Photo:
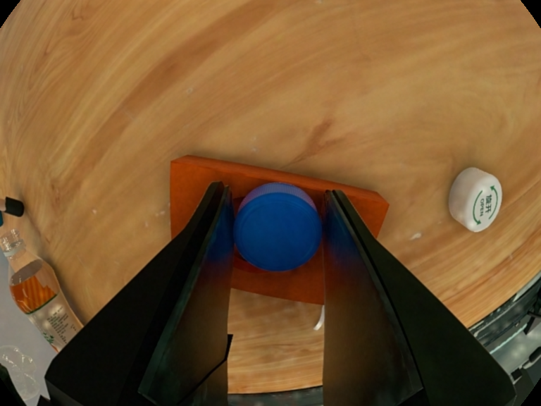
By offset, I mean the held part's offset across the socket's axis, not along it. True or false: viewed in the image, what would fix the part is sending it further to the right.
False
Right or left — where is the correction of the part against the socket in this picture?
Left
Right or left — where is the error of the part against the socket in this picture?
Right
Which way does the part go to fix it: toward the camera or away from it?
Away from the camera, 11.4 mm.
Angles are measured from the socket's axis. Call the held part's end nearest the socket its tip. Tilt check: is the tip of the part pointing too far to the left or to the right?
left
